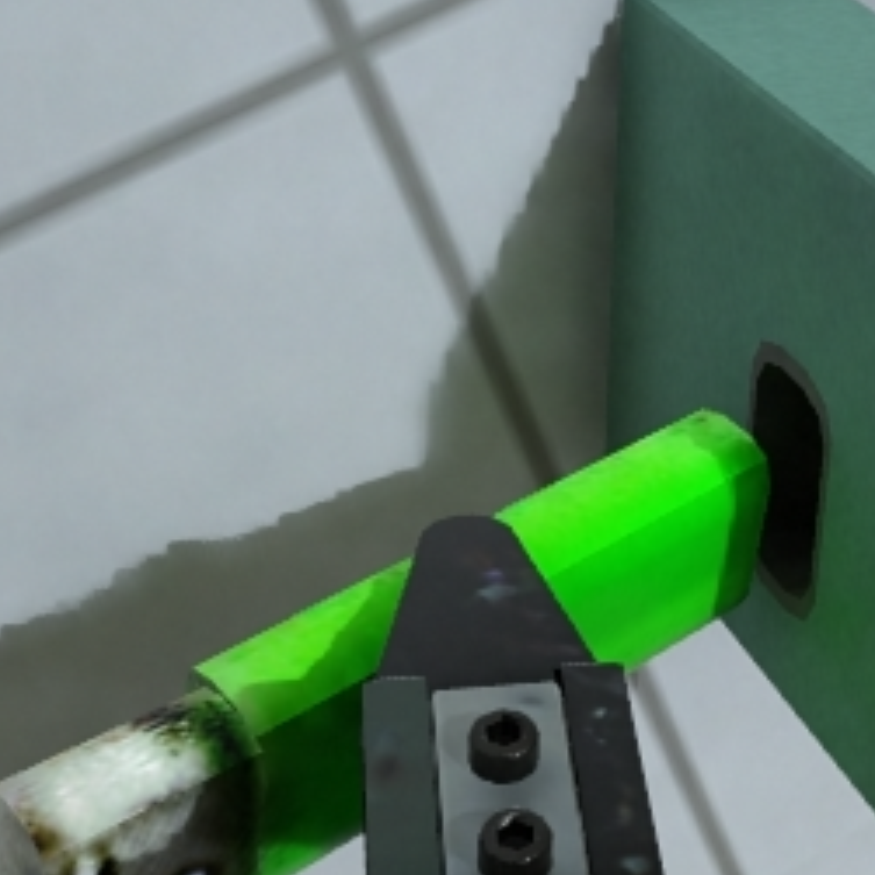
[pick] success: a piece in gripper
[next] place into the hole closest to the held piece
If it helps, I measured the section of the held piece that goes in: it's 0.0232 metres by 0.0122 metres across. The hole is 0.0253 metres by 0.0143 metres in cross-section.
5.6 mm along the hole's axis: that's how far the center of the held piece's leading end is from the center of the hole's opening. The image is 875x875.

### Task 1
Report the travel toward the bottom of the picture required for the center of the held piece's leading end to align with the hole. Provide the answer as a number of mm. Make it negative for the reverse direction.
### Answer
-1.3

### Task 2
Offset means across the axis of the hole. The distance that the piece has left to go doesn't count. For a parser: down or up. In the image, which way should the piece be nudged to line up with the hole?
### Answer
up

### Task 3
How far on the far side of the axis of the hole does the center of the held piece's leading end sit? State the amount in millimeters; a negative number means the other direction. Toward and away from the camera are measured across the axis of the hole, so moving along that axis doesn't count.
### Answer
5.0

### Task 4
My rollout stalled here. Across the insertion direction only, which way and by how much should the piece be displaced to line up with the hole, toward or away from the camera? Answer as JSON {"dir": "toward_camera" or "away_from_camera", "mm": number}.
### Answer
{"dir": "toward_camera", "mm": 5.0}

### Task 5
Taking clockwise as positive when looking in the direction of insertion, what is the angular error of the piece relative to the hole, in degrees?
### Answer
8°

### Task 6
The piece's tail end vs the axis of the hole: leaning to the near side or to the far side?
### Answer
near side

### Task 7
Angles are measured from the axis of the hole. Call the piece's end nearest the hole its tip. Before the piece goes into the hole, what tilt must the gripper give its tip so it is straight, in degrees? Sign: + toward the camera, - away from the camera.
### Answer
+13°

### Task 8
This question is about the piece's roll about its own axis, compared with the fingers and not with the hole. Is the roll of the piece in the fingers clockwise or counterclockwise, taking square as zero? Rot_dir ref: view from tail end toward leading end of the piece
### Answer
clockwise

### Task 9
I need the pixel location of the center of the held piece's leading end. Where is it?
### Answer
(720, 509)

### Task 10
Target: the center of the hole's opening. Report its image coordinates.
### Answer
(783, 481)

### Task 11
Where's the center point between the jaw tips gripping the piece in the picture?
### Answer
(466, 619)

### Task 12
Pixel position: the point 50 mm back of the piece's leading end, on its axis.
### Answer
(322, 717)

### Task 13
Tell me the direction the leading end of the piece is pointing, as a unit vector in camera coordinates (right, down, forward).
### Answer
[0.72, -0.30, 0.62]

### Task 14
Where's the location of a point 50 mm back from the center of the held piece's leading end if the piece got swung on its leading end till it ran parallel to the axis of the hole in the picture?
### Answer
(254, 622)

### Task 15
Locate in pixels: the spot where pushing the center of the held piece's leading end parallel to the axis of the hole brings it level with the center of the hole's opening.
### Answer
(766, 498)
